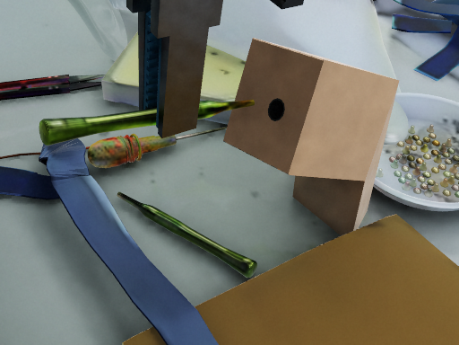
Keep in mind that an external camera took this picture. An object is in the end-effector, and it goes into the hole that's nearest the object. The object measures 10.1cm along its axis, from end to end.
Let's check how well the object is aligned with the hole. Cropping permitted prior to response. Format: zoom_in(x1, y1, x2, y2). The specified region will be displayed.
zoom_in(170, 50, 300, 180)
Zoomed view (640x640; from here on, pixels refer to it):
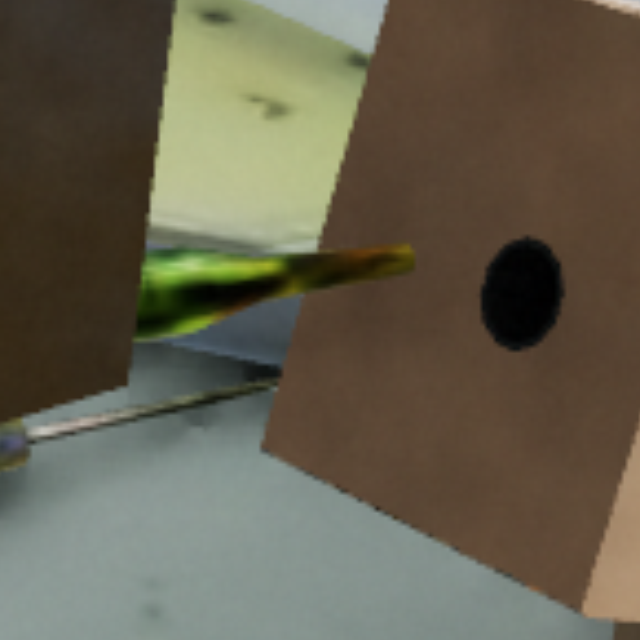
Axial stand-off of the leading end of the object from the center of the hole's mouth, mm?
14 mm
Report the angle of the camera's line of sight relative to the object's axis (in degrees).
54 deg
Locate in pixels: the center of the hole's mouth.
(521, 294)
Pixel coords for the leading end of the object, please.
(405, 258)
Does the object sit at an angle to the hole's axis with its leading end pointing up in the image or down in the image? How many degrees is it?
Up, 15 deg
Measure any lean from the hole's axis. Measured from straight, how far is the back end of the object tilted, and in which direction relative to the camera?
7°, away from the camera
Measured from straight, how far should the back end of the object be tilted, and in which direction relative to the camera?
7°, toward the camera
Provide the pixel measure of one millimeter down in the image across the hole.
10.3
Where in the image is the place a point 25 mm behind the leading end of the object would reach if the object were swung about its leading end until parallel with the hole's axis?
(209, 222)
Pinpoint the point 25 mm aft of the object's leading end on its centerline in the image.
(186, 290)
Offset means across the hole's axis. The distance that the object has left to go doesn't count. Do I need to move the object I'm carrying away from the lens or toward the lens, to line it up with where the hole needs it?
I need to move it toward the lens.
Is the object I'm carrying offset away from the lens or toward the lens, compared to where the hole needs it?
It's offset away from the lens.
